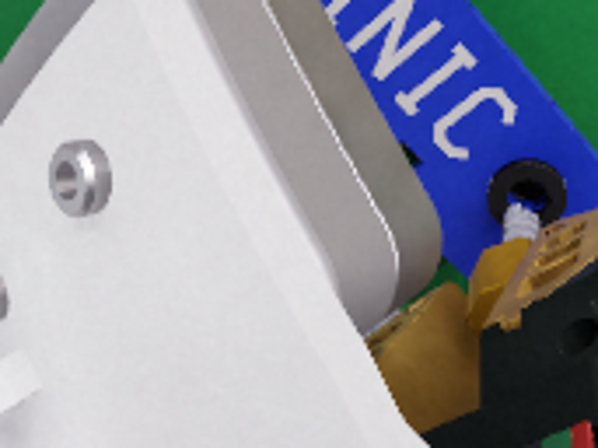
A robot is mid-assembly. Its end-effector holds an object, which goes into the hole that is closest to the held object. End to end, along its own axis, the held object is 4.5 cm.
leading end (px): [521, 216]
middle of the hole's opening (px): [527, 199]
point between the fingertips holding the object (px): [511, 272]
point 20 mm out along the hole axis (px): [528, 234]
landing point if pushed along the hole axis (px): [520, 200]
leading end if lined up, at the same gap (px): [528, 216]
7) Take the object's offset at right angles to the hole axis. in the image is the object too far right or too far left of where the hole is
too far left
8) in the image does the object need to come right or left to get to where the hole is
right
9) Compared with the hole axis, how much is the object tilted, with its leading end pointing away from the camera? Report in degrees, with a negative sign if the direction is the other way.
-3
